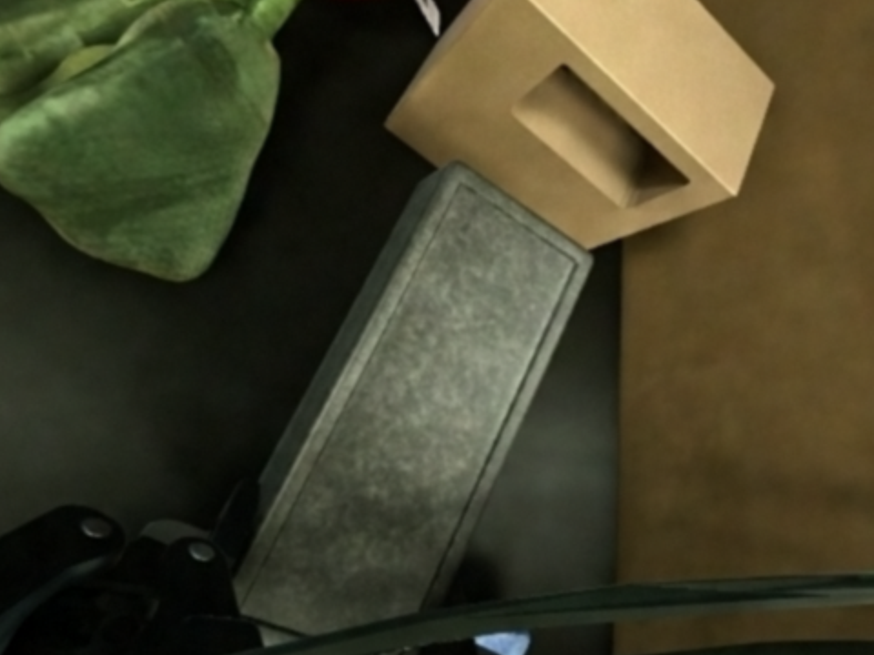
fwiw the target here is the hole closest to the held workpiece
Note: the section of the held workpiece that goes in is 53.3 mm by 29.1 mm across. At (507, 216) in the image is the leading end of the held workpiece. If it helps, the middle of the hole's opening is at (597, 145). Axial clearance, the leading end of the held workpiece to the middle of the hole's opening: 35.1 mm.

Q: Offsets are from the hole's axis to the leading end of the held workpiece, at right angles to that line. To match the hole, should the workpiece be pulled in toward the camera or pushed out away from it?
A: Pulled in
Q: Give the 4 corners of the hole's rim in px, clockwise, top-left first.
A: (506, 110), (563, 62), (692, 182), (624, 211)
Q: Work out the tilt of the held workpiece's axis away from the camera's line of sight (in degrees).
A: 67°
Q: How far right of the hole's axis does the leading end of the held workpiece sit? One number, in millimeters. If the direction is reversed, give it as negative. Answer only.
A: -16
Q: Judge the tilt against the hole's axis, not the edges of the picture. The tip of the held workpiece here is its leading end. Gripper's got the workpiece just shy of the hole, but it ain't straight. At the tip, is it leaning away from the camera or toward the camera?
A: Toward
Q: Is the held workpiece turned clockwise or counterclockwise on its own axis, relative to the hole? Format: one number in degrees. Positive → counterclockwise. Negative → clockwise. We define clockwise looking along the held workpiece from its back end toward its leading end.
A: 0
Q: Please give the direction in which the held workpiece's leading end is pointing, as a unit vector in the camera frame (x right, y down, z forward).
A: [0.42, -0.88, 0.23]
